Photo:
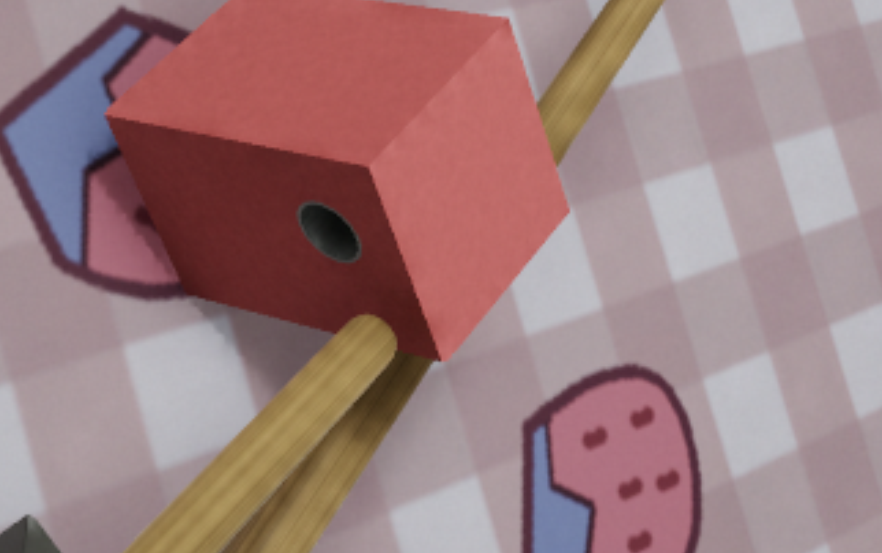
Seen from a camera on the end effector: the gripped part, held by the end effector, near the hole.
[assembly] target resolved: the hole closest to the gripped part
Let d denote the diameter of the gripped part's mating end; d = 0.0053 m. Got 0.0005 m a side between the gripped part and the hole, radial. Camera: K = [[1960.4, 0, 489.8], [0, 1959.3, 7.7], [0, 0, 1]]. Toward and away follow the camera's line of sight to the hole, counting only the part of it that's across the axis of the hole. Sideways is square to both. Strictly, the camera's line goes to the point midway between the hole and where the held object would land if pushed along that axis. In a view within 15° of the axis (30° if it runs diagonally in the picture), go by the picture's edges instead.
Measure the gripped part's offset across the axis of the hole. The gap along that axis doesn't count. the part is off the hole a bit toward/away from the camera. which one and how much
away, 3.5 mm
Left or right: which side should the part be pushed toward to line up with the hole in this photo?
left
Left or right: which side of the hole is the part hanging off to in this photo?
right
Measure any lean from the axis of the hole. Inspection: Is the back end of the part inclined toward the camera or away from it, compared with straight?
The back end is inclined 11° toward the camera.
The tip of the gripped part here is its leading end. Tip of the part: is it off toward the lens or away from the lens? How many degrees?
Away from the lens, 11°
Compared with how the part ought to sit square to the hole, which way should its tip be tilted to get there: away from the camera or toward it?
Toward it
